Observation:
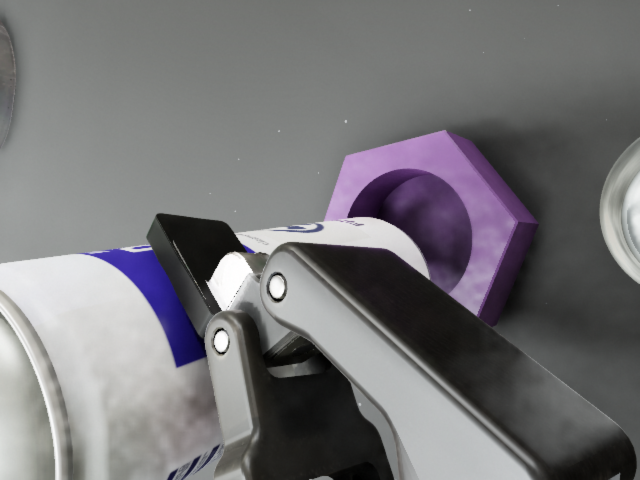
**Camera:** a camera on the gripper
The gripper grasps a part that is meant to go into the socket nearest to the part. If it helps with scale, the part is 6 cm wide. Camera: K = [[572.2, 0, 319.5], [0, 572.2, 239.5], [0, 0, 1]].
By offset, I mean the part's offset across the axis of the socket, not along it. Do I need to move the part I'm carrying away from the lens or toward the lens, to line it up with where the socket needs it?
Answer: I need to move it toward the lens.
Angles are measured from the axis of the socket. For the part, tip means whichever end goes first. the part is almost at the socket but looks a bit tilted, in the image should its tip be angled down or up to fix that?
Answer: its tip should be angled down.
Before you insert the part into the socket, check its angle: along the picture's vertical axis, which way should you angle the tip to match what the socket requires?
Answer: Down
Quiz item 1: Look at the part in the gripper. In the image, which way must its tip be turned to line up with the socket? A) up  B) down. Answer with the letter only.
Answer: B
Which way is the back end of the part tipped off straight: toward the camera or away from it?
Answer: The back end is tipped toward the camera.
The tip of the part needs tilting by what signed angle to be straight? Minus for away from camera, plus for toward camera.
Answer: +2°
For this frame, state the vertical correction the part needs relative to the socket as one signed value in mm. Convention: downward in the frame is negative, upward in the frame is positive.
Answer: +18.9 mm
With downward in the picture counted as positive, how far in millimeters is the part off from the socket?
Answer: +18.9 mm
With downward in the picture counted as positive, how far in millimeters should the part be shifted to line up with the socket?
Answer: -18.9 mm
